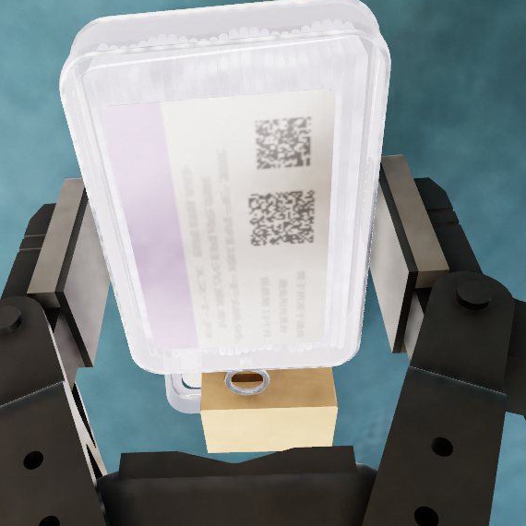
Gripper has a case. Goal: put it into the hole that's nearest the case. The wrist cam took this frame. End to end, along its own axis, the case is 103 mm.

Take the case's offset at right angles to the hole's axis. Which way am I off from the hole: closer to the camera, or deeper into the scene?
Closer to the camera.

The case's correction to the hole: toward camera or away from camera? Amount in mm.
Away from camera, 6.2 mm.

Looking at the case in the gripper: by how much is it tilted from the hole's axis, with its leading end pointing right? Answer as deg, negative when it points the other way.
0.7

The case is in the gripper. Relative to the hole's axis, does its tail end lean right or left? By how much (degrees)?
left, 0.7°

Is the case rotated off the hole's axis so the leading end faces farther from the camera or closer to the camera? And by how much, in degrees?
closer, 6.8°

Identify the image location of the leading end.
[248, 394]

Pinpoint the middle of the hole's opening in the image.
[246, 377]

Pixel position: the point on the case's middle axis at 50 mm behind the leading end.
[237, 259]

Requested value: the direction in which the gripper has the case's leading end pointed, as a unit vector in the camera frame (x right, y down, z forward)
[0.10, 0.75, 0.65]

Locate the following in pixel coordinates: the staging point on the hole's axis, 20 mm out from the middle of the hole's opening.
[243, 337]

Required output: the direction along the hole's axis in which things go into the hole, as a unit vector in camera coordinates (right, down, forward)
[0.08, 0.67, 0.74]

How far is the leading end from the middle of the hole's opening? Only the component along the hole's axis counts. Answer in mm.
1.2 mm

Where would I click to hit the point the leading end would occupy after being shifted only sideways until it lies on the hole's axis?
[246, 375]

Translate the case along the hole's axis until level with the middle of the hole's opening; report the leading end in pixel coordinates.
[248, 396]
